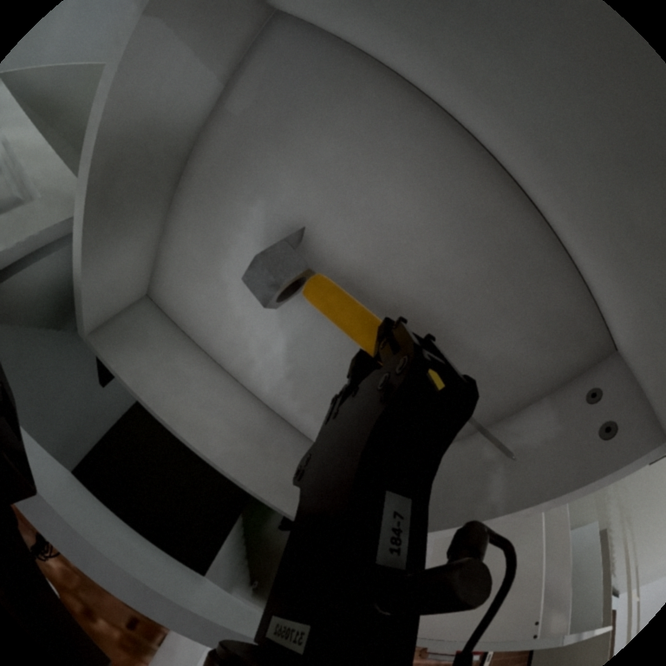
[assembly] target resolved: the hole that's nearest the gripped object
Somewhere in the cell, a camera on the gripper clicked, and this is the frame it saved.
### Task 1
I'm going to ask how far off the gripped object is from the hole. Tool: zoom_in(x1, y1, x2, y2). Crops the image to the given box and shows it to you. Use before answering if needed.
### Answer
zoom_in(250, 190, 420, 360)
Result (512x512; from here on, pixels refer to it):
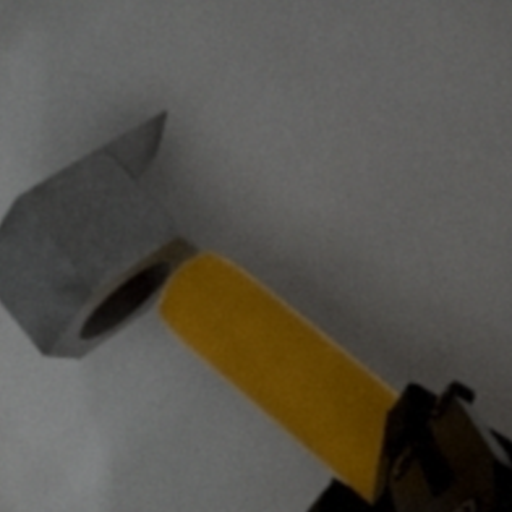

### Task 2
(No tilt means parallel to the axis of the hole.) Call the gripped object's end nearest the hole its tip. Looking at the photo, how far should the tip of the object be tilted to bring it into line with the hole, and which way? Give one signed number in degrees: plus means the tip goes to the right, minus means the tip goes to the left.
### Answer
10°

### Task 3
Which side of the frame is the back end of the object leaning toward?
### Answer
Right

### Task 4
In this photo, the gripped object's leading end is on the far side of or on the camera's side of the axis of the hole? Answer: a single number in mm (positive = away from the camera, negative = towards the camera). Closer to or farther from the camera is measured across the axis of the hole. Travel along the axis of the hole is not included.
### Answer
0

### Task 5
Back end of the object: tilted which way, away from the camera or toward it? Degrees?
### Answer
Toward the camera, 3°

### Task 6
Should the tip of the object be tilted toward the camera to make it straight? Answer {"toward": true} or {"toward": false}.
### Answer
{"toward": true}
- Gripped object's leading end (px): (178, 278)
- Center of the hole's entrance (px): (125, 301)
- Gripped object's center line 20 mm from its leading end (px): (258, 343)
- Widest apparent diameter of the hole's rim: 117 px
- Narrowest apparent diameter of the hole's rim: 29 px
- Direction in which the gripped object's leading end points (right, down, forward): [-0.76, -0.64, 0.11]
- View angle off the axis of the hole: 75 degrees
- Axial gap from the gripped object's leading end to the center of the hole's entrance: 3 mm
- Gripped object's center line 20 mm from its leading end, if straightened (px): (246, 356)
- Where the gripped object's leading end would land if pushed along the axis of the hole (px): (167, 265)
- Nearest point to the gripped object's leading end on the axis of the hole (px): (136, 314)
